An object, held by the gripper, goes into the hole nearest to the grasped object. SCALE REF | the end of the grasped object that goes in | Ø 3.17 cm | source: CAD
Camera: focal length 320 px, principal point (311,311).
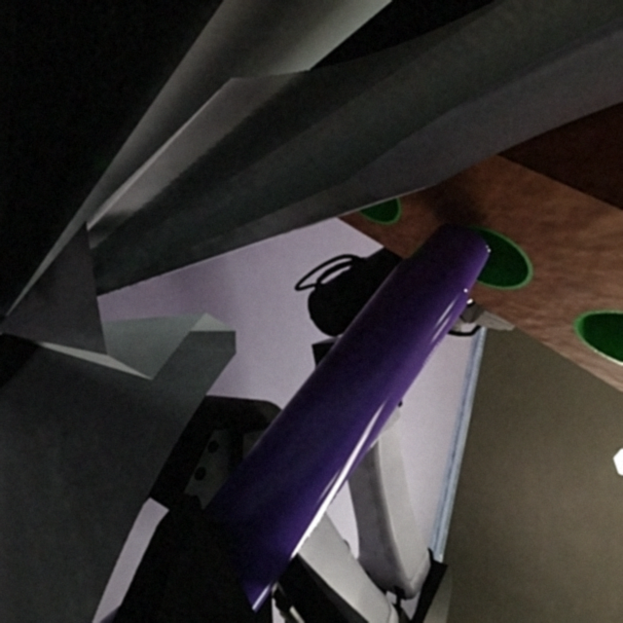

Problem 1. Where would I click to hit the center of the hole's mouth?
(482,258)

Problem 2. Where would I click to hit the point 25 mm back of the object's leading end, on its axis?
(428,287)

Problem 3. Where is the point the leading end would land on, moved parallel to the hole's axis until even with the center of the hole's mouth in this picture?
(468,234)

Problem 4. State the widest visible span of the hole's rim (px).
90

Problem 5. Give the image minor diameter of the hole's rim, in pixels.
49

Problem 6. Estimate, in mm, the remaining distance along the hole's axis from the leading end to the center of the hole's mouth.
5.1 mm

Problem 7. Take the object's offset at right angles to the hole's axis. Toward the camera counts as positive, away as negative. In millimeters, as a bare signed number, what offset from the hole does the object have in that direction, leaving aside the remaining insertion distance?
10.4

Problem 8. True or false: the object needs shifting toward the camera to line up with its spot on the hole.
False

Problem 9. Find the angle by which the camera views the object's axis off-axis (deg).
56.6

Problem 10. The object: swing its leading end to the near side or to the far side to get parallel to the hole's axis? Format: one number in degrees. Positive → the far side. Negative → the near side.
-0.8

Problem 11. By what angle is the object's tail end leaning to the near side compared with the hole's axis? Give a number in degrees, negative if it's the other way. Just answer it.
+0.8

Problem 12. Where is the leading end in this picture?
(461,242)
